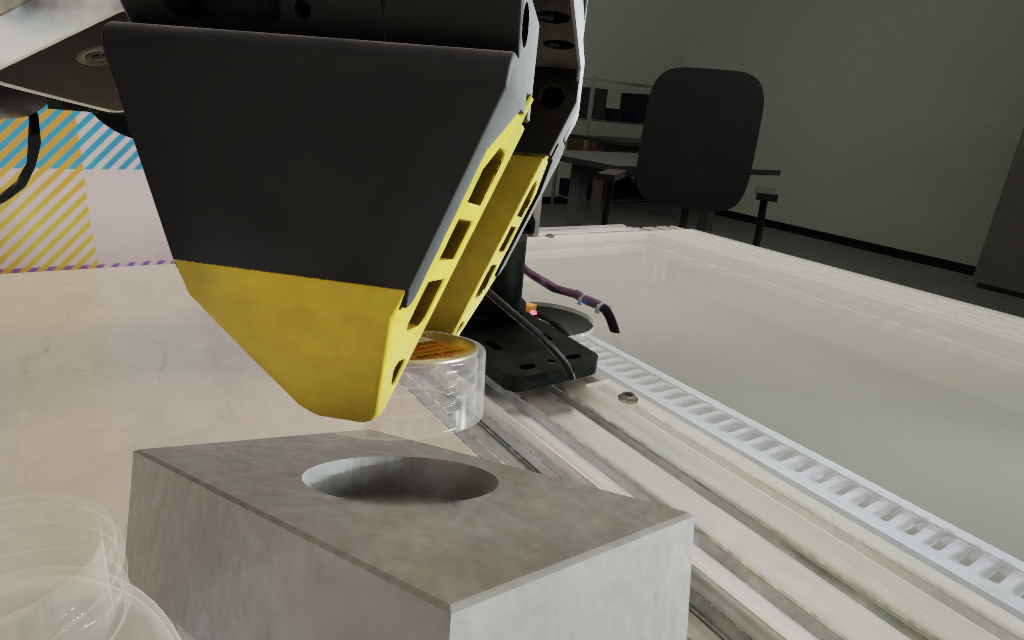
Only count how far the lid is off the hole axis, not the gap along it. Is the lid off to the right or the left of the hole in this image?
The left

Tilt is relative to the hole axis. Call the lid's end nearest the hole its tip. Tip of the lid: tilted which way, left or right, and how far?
2° to the right

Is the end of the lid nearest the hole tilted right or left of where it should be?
right

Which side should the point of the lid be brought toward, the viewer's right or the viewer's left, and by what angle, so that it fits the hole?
The viewer's left, 2°

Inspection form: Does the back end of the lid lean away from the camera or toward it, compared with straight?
The back end leans 10° toward the camera.

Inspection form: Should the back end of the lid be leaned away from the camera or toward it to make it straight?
The back end should be leaned 10° away from the camera.

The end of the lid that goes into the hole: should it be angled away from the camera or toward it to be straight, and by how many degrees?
Toward the camera, 10°
